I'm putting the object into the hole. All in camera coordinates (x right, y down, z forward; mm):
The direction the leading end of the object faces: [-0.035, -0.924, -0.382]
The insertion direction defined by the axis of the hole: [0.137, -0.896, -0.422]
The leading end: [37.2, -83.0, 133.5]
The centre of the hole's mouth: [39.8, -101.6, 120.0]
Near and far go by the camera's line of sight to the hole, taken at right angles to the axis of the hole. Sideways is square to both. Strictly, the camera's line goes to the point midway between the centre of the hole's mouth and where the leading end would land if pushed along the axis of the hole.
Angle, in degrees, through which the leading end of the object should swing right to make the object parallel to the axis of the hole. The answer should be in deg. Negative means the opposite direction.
10

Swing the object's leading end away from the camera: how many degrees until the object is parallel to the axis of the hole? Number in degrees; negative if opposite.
-1

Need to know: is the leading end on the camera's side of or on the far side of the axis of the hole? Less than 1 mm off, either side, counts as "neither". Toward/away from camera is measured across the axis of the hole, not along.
Far side
